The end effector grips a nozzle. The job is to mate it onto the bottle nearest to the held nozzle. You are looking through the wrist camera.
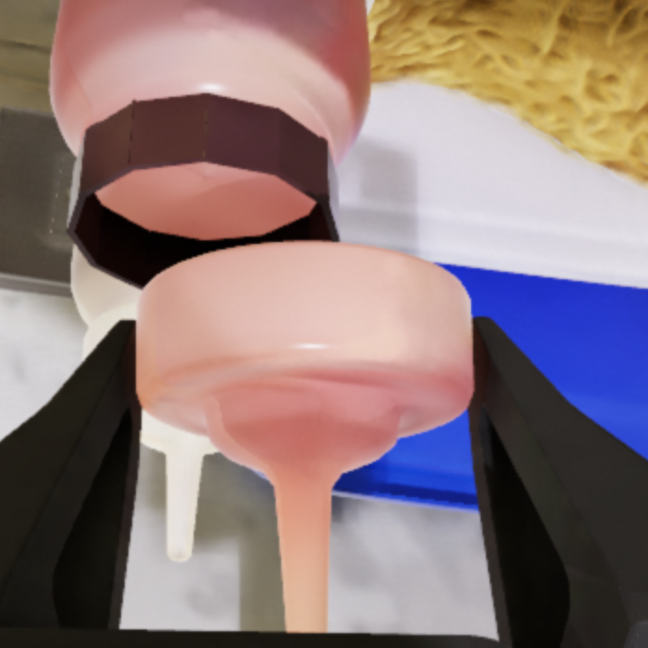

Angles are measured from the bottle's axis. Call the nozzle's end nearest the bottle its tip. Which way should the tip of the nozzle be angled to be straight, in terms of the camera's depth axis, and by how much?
Away from the camera, 8°
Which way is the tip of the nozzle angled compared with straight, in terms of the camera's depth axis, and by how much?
Toward the camera, 8°
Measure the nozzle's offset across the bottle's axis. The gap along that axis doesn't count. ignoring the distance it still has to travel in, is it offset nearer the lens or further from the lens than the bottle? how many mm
nearer the lens, 13.8 mm
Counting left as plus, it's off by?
-17.1 mm
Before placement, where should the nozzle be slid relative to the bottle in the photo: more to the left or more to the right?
It should be slid more to the left.
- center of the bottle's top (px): (203, 237)
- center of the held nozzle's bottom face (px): (301, 306)
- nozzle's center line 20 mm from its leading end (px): (303, 427)
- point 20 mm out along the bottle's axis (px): (199, 335)
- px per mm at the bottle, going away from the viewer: 2.8
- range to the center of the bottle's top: 20.0 cm
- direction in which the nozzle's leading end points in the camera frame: [0.02, -0.92, 0.38]
